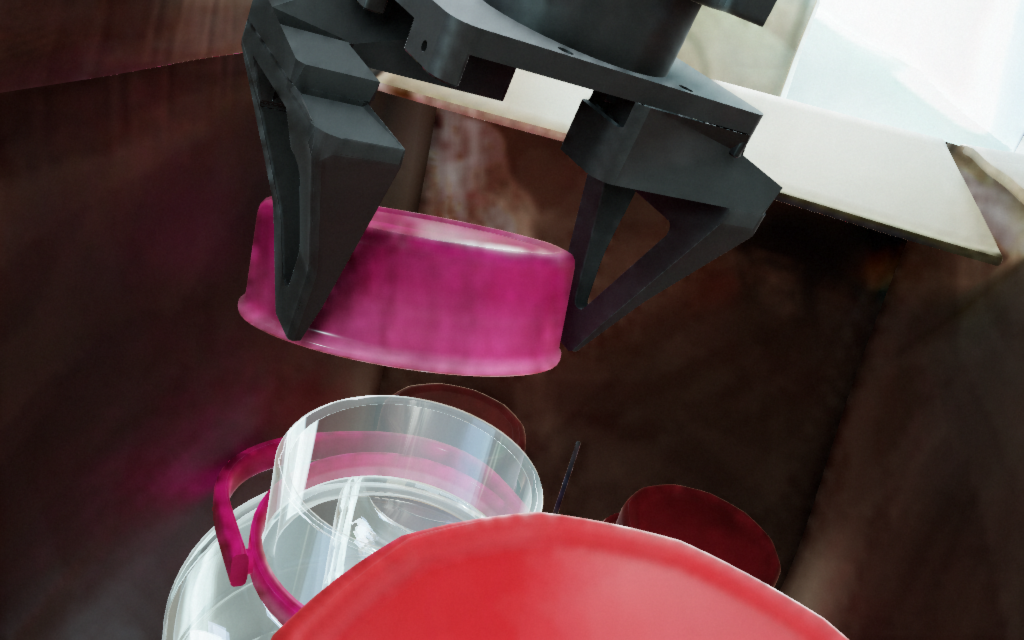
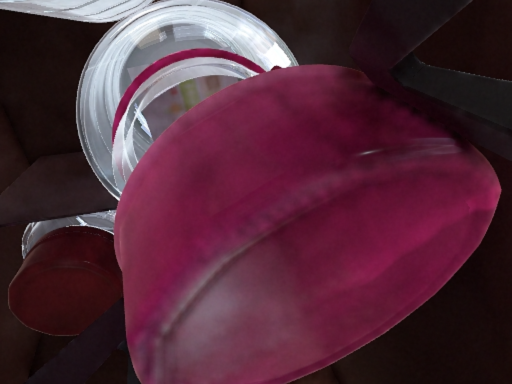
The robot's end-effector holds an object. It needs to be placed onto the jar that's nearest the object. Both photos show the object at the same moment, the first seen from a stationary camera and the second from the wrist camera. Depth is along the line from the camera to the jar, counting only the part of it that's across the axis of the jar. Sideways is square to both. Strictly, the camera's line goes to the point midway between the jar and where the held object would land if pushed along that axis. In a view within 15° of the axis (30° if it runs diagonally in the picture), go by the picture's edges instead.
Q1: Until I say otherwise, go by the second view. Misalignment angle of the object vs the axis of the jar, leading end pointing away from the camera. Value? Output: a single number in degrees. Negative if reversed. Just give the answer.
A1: -15
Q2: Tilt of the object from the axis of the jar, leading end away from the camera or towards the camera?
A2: Towards
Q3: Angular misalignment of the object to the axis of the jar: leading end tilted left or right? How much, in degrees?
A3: 1° left
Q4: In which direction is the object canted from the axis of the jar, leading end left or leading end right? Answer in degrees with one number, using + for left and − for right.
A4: 1
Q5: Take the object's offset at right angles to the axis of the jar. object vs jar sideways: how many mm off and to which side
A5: 13.8 mm, right
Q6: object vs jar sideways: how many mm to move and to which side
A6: 13.8 mm, left
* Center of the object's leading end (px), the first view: (403, 329)
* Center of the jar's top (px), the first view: (414, 467)
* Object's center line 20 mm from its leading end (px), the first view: (413, 272)
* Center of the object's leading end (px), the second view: (280, 220)
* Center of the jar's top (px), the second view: (219, 169)
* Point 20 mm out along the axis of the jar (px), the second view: (225, 186)
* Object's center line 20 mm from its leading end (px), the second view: (306, 263)
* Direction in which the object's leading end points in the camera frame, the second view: [-0.36, -0.62, 0.70]
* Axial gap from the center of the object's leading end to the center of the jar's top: 52.1 mm
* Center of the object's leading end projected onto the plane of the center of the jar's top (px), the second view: (247, 166)
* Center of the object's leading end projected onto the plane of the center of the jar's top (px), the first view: (377, 452)
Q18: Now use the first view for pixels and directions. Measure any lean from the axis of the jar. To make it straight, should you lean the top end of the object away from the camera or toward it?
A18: toward
